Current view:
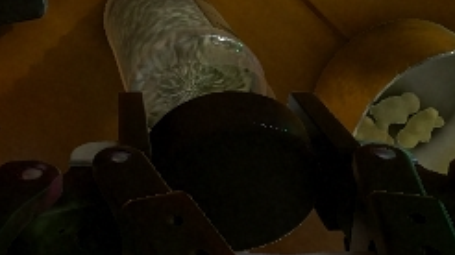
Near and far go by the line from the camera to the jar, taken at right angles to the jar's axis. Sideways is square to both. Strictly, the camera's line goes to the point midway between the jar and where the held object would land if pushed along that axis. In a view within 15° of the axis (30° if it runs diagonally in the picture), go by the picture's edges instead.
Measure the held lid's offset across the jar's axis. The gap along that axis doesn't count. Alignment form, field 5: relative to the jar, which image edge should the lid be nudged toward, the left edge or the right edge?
Right edge
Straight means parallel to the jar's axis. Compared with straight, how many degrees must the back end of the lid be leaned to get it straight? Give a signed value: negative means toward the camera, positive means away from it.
-3°
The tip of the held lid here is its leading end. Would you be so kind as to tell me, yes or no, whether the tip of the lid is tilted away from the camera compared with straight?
No
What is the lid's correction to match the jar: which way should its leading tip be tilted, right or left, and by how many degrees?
Left, 10 degrees
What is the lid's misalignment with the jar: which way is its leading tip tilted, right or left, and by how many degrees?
Right, 10 degrees
